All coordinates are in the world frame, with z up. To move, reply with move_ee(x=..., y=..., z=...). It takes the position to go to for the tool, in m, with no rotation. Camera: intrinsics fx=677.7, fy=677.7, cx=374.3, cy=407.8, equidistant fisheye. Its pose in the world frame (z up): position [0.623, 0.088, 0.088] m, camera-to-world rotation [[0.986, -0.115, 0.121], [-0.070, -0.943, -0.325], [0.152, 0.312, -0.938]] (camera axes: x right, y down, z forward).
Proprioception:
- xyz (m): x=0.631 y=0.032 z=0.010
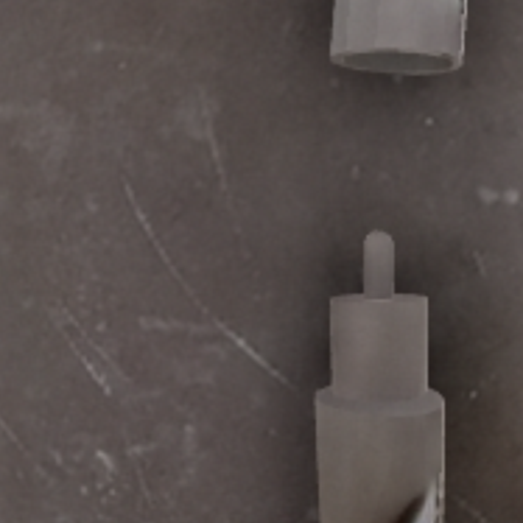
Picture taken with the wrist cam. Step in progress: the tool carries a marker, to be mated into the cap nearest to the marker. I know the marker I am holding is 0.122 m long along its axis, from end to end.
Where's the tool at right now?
x=0.631 y=0.032 z=0.010
